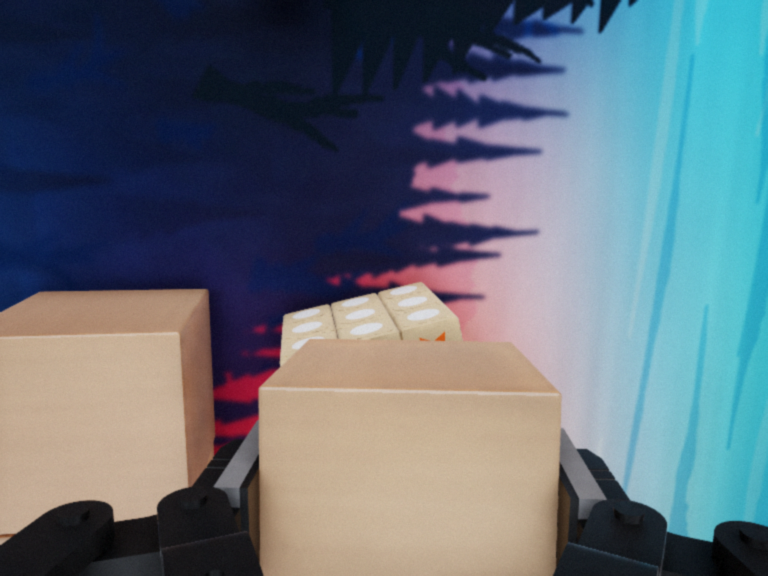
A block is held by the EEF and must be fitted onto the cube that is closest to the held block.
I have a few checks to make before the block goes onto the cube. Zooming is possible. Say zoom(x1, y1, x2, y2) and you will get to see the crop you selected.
zoom(180, 126, 630, 576)
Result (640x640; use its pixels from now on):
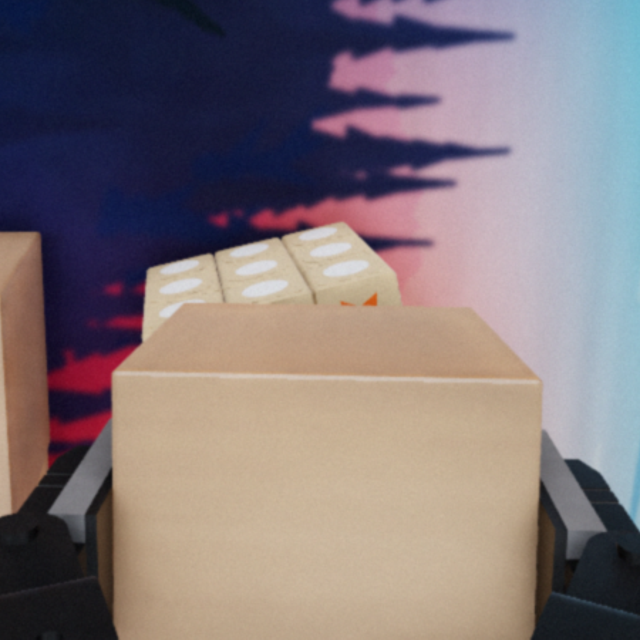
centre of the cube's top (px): [297, 421]
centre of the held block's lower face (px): [325, 446]
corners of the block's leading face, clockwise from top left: [182, 301], [473, 306], [466, 589], [182, 581]
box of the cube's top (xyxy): [138, 269, 441, 566]
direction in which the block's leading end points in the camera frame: [0.05, -0.08, 1.00]
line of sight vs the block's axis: 18 deg
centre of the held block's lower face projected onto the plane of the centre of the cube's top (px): [316, 424]
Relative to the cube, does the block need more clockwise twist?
No.
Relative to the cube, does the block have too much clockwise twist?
Yes.
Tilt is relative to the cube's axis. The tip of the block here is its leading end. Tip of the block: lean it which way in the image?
Left
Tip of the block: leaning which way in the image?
Right
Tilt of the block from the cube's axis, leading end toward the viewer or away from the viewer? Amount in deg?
11 deg away
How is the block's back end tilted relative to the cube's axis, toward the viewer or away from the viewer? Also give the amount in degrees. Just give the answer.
11 deg toward
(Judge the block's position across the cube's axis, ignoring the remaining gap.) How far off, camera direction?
2.5 mm too far from the camera.
